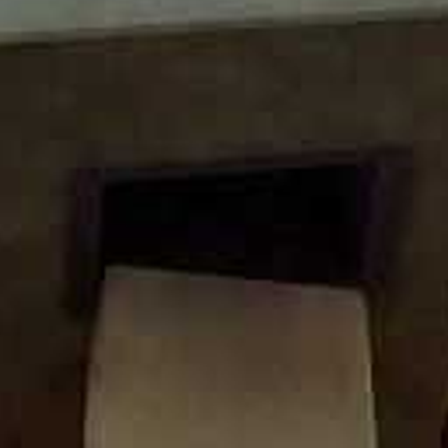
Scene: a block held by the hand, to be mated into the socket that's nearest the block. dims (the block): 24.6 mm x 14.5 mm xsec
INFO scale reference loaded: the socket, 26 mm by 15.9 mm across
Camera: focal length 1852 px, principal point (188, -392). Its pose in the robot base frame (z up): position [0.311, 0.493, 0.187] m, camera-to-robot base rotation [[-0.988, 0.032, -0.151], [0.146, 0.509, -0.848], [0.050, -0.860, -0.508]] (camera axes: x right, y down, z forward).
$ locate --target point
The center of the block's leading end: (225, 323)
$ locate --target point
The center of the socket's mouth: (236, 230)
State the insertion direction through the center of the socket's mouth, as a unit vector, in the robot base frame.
[0.00, -1.00, 0.00]

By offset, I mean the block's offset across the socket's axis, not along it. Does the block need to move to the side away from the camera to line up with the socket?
No

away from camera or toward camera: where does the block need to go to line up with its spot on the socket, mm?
toward camera, 8.2 mm

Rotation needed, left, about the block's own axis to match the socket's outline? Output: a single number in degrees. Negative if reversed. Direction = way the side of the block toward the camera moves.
5

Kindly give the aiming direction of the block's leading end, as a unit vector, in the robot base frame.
[-0.16, -0.99, 0.01]

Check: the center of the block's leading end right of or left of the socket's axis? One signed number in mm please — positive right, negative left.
-2.8

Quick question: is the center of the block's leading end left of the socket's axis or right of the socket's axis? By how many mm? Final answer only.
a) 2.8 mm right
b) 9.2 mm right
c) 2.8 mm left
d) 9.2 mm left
c

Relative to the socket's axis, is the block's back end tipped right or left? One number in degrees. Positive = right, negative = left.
-9

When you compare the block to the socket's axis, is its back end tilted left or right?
left

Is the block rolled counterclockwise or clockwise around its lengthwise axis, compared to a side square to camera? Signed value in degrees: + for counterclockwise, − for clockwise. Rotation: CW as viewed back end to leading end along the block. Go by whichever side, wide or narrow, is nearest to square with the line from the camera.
-9
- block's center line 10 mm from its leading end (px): (225, 416)
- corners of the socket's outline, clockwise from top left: (102, 182), (378, 161), (360, 276), (97, 298)
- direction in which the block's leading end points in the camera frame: [0.01, -0.52, 0.85]
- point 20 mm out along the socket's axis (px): (275, 416)
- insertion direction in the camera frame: [-0.15, -0.51, 0.85]
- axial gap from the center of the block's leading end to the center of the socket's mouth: 3.6 mm
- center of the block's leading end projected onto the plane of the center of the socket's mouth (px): (219, 292)
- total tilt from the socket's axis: 9 degrees
